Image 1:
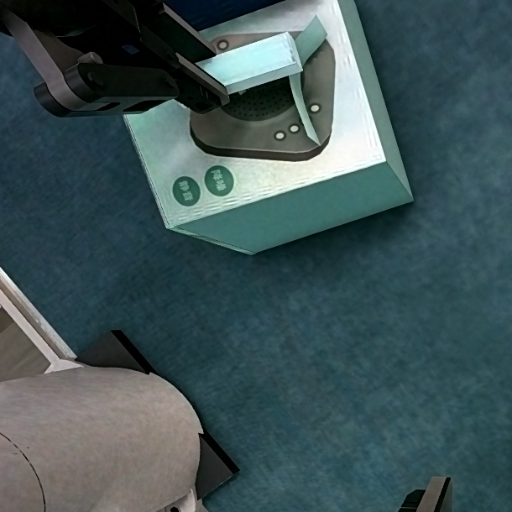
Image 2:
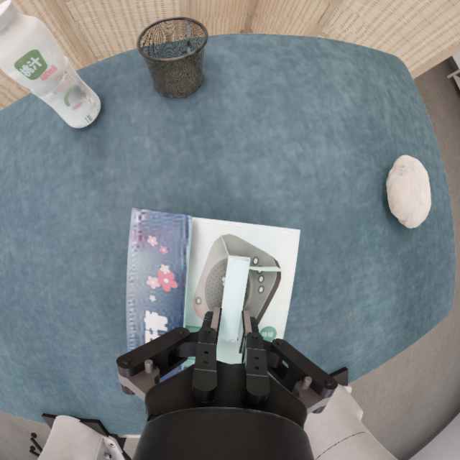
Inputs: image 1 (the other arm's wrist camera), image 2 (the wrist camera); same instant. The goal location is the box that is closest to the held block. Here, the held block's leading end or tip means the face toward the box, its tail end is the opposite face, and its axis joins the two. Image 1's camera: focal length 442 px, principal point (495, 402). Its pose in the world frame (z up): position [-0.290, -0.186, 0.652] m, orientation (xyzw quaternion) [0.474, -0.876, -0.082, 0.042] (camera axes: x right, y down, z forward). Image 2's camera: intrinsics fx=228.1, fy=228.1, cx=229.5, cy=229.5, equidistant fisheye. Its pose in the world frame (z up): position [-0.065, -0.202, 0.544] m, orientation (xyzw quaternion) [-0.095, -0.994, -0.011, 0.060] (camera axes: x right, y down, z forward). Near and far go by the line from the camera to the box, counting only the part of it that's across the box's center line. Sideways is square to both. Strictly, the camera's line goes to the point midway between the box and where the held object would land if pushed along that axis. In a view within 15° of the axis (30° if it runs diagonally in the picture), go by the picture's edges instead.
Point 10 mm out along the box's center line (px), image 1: (236, 103)
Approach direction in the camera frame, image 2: [-0.12, -0.01, 0.99]
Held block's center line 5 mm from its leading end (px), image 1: (233, 70)
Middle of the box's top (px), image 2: (238, 304)
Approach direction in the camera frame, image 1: [0.00, -0.18, 0.98]
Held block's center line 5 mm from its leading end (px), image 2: (233, 301)

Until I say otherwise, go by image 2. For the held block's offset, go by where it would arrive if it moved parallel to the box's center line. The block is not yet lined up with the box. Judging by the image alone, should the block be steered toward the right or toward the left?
Toward the right

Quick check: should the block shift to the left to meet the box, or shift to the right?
It should shift to the right.
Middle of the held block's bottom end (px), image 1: (238, 75)
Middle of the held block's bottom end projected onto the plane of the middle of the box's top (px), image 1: (254, 90)

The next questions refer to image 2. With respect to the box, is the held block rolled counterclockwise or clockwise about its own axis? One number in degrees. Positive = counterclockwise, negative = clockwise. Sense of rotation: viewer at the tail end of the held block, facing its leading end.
-1

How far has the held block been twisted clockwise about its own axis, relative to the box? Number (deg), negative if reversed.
1
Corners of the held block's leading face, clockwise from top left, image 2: (228, 254), (249, 257), (237, 339), (217, 336)
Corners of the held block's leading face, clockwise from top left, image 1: (175, 79), (294, 40), (303, 70), (183, 109)
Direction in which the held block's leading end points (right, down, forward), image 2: [0.00, -0.02, 1.00]

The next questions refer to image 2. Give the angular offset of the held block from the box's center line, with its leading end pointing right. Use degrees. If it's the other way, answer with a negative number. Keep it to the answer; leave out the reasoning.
7

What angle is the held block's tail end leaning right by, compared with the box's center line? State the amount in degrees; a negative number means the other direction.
-7
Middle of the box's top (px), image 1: (245, 110)
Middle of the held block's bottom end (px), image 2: (233, 299)
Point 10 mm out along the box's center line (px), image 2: (240, 307)

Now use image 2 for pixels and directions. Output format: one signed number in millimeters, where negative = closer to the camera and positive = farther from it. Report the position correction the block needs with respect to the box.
13.3

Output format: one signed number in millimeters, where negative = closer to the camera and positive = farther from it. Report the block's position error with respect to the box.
-13.3
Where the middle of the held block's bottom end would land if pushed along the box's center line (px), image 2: (230, 293)
